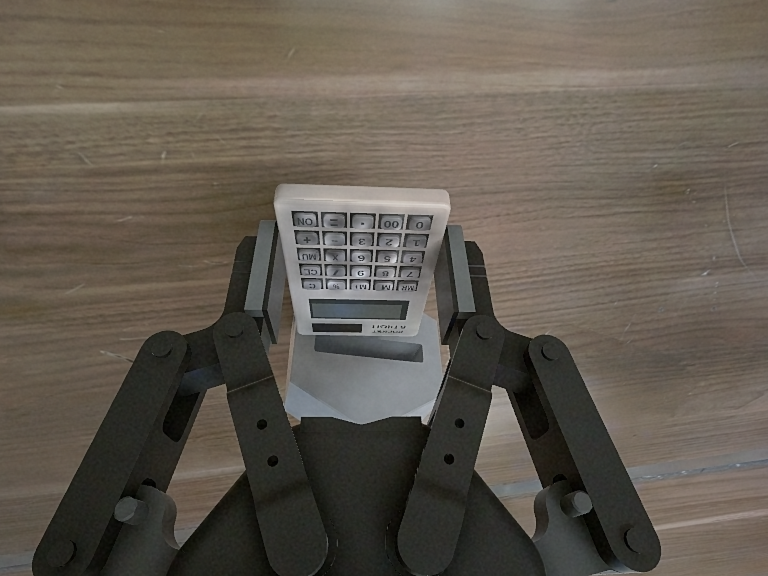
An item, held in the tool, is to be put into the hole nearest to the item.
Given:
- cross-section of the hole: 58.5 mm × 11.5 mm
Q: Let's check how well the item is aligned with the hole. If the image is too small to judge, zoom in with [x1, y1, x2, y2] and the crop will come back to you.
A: [180, 180, 490, 490]
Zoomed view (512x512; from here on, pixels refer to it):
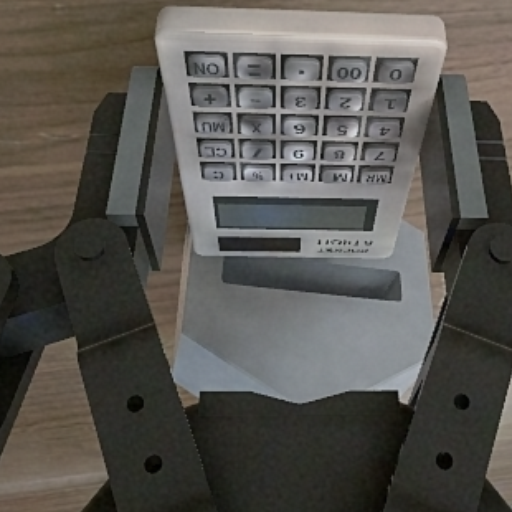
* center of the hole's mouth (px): (314, 277)
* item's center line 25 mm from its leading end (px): (295, 198)

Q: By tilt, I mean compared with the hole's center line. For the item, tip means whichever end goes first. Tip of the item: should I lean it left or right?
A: Left.
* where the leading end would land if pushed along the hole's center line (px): (276, 290)

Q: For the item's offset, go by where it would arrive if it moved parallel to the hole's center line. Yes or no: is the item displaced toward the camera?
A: Yes

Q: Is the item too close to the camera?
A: Yes.

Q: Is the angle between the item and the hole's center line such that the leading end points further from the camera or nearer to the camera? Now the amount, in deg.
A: 7 degrees further
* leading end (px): (294, 246)
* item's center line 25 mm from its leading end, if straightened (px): (314, 196)
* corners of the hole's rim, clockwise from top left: (223, 251), (400, 271), (402, 302), (221, 283)
